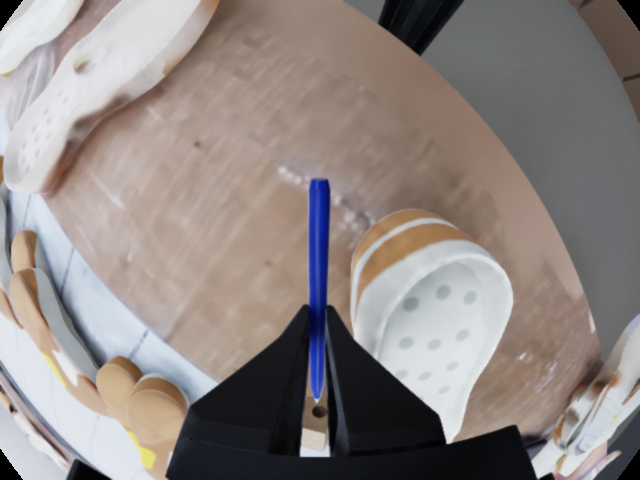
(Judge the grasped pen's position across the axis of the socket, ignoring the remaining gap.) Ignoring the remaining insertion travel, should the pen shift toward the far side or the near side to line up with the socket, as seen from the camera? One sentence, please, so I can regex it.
It should shift toward the far side.
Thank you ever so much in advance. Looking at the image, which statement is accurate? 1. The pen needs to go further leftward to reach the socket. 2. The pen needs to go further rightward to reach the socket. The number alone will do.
2
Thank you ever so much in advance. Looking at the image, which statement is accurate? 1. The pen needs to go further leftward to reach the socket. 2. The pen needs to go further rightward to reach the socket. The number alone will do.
2
